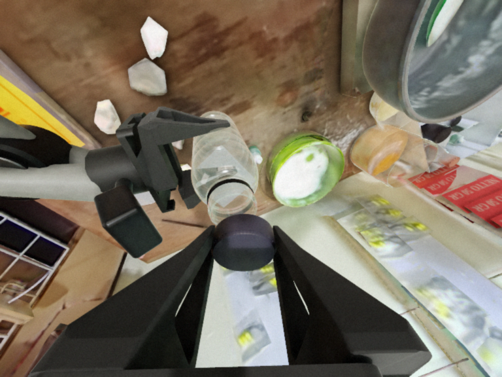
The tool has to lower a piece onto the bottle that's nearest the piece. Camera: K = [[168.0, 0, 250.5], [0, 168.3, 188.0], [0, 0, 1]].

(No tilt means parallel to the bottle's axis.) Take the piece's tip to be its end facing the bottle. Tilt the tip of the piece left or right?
Left

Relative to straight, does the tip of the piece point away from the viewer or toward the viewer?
away

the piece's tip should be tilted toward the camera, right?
yes

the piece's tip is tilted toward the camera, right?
no

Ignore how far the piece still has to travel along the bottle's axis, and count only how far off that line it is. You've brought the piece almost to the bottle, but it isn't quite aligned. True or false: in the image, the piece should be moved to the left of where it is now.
True

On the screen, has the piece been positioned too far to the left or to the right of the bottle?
It has been positioned too far to the right.

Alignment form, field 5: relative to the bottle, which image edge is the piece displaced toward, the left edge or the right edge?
Right edge
